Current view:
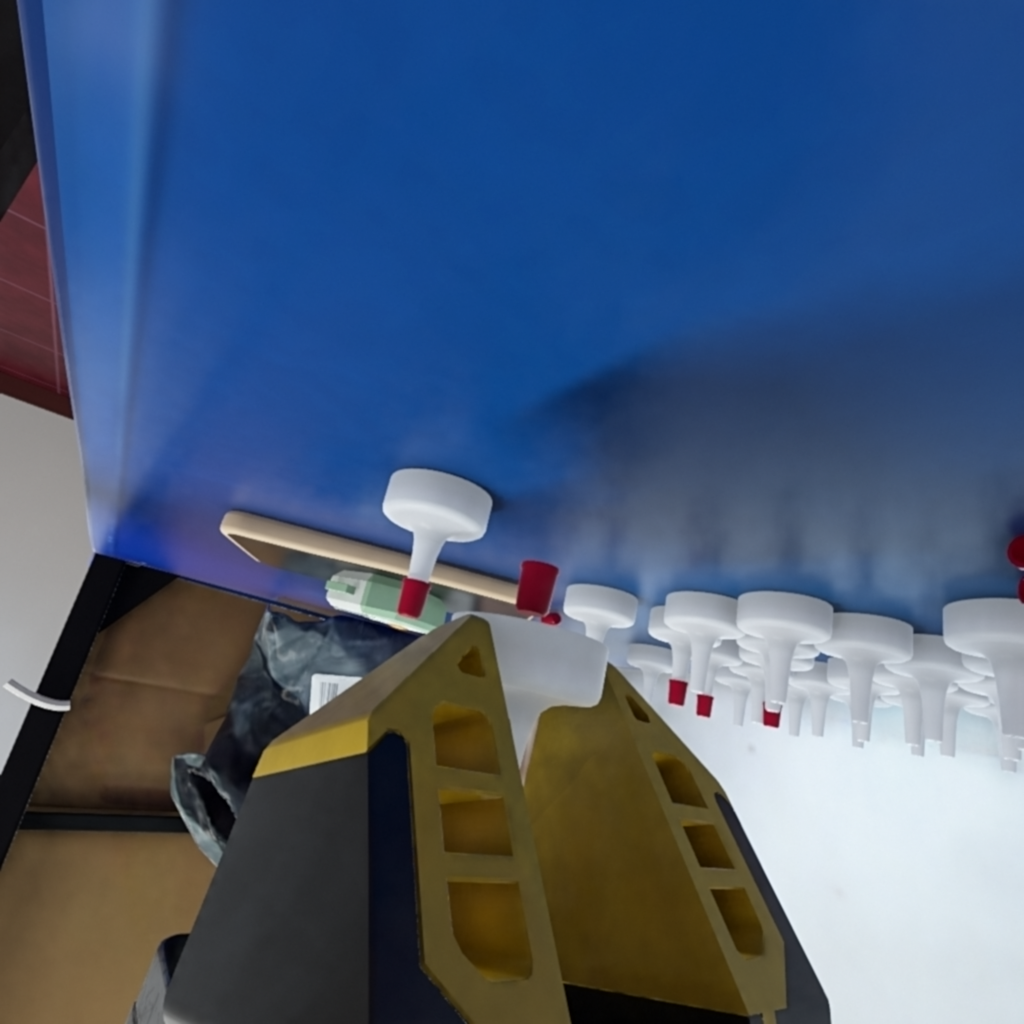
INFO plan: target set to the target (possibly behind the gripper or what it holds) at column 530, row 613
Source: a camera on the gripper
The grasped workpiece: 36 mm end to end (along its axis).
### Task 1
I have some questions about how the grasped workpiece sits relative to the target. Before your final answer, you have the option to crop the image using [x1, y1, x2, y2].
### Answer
[440, 540, 670, 770]
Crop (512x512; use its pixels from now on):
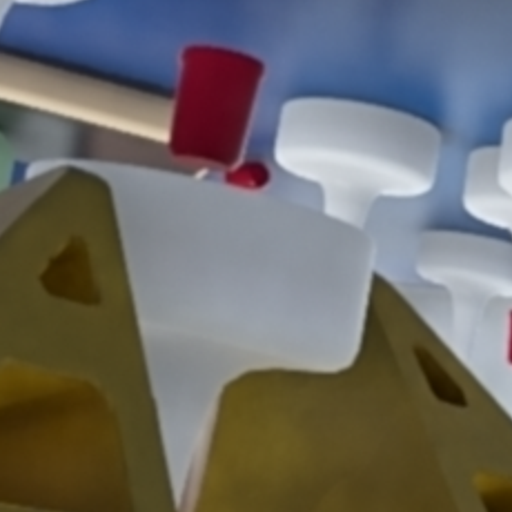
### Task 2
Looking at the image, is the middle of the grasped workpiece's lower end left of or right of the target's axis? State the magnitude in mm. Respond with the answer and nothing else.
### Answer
0.6 mm right
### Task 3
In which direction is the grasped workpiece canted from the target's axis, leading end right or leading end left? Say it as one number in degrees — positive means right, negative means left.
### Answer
0
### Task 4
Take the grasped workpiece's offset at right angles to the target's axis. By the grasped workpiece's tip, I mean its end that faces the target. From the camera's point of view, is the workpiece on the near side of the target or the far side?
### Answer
The near side.
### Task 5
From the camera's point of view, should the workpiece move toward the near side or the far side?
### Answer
Toward the far side.
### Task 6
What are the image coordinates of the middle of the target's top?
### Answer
(202, 164)
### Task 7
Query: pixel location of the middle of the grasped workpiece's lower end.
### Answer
(200, 206)
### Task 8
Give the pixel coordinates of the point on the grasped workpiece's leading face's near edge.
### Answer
(206, 179)
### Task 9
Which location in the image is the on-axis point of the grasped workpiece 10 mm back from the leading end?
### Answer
(177, 317)
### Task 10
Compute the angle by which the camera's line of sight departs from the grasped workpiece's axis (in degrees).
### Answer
82
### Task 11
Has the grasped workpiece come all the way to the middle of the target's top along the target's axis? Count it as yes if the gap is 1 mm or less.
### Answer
No
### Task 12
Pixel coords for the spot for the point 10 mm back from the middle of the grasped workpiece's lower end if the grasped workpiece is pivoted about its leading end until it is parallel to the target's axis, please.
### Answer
(178, 318)
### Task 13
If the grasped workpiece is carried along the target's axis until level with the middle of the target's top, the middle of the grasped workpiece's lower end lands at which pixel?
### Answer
(210, 159)
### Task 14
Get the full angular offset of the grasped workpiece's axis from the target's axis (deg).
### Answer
0
